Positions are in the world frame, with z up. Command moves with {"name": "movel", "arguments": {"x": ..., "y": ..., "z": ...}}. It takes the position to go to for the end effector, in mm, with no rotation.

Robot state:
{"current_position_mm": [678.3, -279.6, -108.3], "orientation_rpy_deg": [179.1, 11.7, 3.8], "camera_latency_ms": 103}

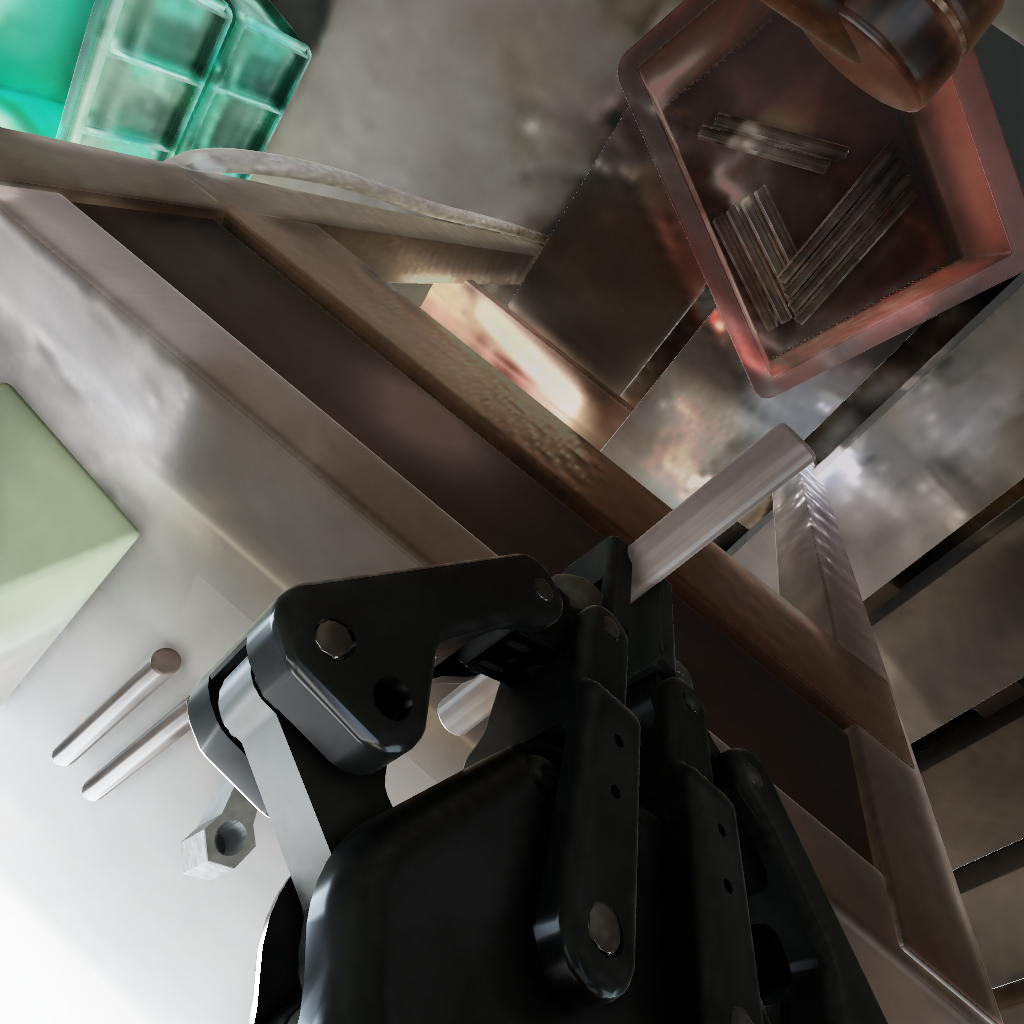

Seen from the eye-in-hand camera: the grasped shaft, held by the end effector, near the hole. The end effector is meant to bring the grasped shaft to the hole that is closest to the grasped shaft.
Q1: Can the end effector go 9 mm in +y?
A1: {"name": "movel", "arguments": {"x": 678.3, "y": -270.6, "z": -108.3}}
